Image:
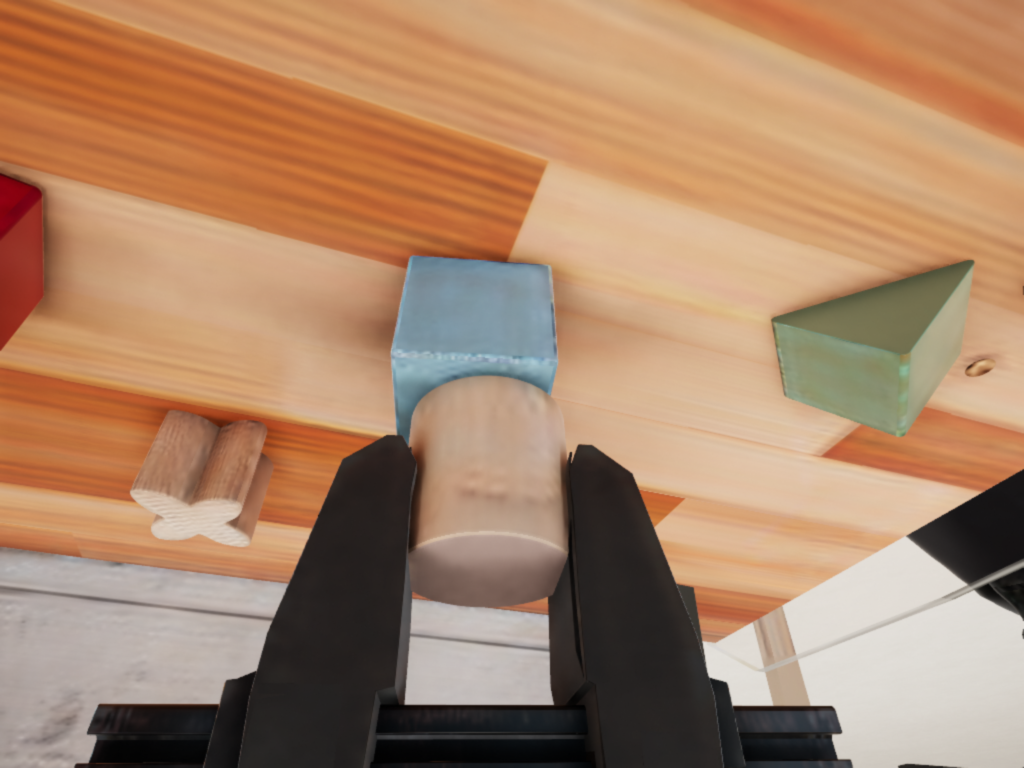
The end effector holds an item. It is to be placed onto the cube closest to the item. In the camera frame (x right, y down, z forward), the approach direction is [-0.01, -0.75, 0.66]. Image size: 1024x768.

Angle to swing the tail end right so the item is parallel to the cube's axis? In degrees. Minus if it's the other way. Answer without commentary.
-1

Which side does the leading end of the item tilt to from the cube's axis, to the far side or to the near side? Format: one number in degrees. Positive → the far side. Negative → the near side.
-1

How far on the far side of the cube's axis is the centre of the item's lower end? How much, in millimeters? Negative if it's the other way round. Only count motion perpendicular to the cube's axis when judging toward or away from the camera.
2.5

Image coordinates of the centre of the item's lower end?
(488, 423)

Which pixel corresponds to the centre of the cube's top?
(471, 412)

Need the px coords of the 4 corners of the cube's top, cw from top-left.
(388, 351), (559, 362), (537, 461), (396, 454)

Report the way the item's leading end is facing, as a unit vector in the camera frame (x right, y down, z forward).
[-0.02, -0.76, 0.65]

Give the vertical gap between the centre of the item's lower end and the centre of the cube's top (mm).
0.5 mm

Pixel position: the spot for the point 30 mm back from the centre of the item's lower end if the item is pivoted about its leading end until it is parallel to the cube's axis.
(484, 571)
